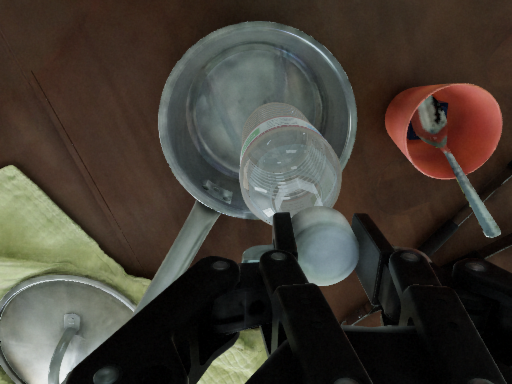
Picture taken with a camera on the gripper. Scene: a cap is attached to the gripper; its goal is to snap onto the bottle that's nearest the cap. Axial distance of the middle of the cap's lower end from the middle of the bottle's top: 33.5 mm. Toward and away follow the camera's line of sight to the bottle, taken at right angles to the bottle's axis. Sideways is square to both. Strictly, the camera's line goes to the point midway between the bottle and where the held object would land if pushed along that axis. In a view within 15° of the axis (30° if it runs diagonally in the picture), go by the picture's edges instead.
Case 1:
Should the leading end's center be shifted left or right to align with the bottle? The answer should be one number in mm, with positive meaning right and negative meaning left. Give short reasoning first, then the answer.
Leading end at (316, 237), bottle at (300, 208)
Gap along the axis ≈ 33.5 mm
Pushed straight on, it lands at (306, 208)
Its miss has a component of 5.9 px right
Scale that way ≈ 1.95 px/mm
Offset = 5.9 / 1.95 = 3.0 mm
Final answer: -3.0
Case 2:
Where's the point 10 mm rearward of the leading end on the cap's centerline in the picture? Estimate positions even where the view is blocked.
(320, 248)
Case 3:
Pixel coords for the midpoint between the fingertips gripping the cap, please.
(317, 232)
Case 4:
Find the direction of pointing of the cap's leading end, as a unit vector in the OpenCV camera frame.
[-0.02, -0.34, 0.94]
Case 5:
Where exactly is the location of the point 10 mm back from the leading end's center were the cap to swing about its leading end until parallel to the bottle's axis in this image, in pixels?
(320, 247)
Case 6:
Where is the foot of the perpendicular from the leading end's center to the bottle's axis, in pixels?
(309, 237)
